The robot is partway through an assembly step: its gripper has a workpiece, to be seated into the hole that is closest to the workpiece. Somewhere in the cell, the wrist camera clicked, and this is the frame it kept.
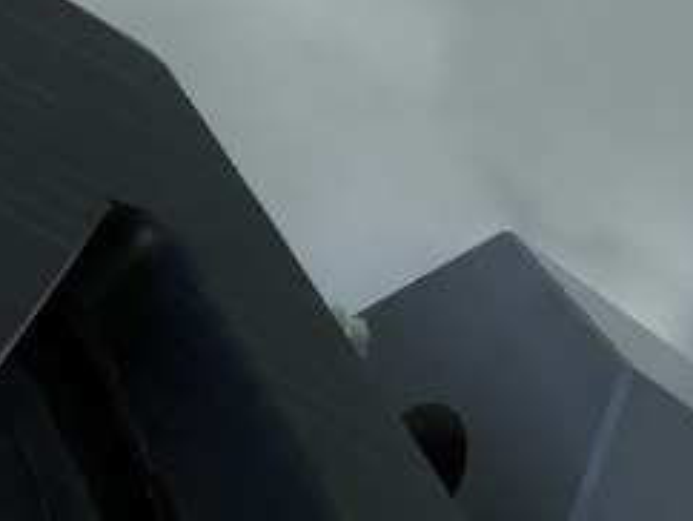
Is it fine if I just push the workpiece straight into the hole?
No. Tilt the workpiece's rear end 5.3° toward the camera, pivoting on its leading end. Move the workpiece 2.8 mm down in the image and 3.5 mm away from the camera. Then push it straight in.
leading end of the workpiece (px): (356, 365)
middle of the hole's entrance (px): (412, 471)
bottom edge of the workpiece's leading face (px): (335, 403)
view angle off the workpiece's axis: 60.4°
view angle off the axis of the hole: 52.8°
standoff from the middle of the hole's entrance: 8.6 mm
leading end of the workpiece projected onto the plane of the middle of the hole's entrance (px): (478, 447)
